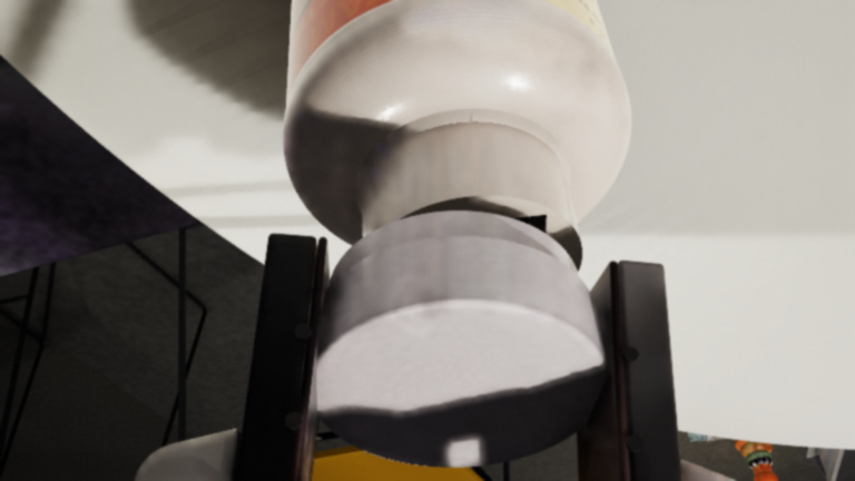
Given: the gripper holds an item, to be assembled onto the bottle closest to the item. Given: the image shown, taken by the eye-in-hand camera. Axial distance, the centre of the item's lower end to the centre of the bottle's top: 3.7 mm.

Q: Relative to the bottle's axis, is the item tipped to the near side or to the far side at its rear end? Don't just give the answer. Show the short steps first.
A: Leading end at [453, 299]
10 mm back along its center line: [456, 356]
If it were straight, that would be at [460, 358]
The difference has a component of 2.9 px to the near side
At about 3.76 px/mm, that's 2.9 / 3.76 = 0.8 mm
Its rear end leans asin(0.8 / 10) = 5° that way, so its leading end points to the far side
Answer: Near side

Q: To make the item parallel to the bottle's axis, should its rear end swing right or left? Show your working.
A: Leading end at [453, 299]
10 mm back along its center line: [456, 356]
If it were straight, that would be at [460, 358]
The difference has a component of 3.6 px left
At about 7.29 px/mm, that's 3.6 / 7.29 = 0.5 mm
Its rear end leans asin(0.5 / 10) = 3° that way, so its leading end points right
Answer: Right

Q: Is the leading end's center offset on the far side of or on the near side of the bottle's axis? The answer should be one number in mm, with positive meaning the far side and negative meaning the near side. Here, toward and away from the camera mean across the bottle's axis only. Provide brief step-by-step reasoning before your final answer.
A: Leading end at [453, 299], bottle at [473, 268]
Gap along the axis ≈ 3.7 mm
Pushed straight on, it lands at [451, 278]
Its miss has a component of 7.5 px to the far side
Scale that way ≈ 4.03 px/mm
Offset = 7.5 / 4.03 = 1.9 mm
Answer: 1.9

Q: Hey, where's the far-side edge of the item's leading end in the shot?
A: [463, 370]

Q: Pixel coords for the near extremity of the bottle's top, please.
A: [466, 195]

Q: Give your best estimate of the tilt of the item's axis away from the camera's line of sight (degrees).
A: 51°

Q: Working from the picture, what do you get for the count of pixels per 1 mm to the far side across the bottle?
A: 4.1

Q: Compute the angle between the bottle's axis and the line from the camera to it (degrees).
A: 54°

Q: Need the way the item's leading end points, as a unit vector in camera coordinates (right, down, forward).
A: [-0.01, -0.73, 0.68]
